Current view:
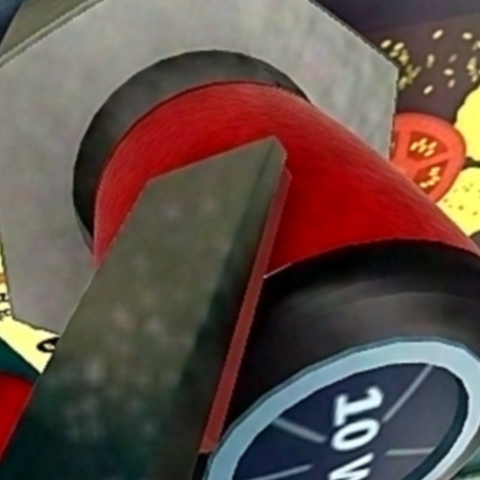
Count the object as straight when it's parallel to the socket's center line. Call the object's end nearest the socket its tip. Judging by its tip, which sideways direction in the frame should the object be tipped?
Left
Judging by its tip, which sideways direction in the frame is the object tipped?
Right
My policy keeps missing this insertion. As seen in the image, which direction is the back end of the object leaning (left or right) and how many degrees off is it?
Left, 4 degrees
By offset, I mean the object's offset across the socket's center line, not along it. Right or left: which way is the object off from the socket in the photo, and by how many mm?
Right, 2.8 mm
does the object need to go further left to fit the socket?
yes
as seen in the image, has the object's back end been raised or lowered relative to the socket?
it's been lowered.
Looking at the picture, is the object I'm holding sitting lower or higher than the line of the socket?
lower
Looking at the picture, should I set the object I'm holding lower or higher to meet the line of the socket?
higher
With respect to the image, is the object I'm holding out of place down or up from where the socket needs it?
down
